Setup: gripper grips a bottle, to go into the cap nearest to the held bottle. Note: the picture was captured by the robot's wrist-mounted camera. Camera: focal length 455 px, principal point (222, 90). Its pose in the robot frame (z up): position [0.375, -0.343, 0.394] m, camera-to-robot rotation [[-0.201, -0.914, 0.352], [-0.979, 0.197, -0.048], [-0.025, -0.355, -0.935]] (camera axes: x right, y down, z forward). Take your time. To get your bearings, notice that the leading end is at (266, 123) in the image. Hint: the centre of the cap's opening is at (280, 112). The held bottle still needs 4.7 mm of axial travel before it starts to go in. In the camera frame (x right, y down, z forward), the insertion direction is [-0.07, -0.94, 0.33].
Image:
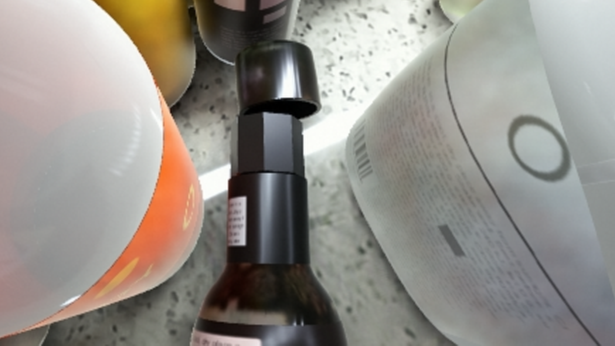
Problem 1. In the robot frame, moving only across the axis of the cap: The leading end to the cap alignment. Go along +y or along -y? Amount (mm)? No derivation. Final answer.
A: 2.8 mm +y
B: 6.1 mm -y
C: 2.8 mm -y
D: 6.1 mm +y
B
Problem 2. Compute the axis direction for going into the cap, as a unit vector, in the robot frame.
[0.99, -0.13, 0.02]
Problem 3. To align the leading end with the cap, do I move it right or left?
right
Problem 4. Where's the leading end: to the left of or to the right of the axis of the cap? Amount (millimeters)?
left, 6.0 mm
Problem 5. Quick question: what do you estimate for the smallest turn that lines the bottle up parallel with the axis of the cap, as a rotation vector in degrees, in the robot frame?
[0, -1, 5]
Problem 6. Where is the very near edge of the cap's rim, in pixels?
(279, 100)
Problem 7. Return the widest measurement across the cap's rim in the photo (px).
74 px
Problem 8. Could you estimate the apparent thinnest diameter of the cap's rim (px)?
21 px
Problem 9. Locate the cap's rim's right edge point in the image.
(317, 108)
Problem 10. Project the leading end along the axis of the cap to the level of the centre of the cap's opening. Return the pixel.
(264, 112)
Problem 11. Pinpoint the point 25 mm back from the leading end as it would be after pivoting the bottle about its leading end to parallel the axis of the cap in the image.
(272, 187)
